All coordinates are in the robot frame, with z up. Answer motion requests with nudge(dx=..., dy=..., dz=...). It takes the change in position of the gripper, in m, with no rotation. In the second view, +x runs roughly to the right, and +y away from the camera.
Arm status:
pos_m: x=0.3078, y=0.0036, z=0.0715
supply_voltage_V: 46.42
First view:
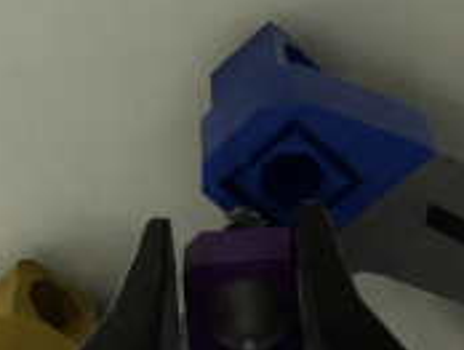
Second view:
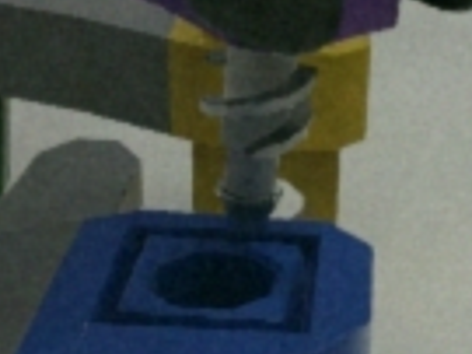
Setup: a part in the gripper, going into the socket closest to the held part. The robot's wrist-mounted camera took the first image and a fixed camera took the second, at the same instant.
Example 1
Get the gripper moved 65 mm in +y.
nudge(dx=0.0000, dy=0.0650, dz=0.0000)
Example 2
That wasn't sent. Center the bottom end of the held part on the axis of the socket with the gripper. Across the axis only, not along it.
nudge(dx=-0.0017, dy=-0.0112, dz=0.0000)
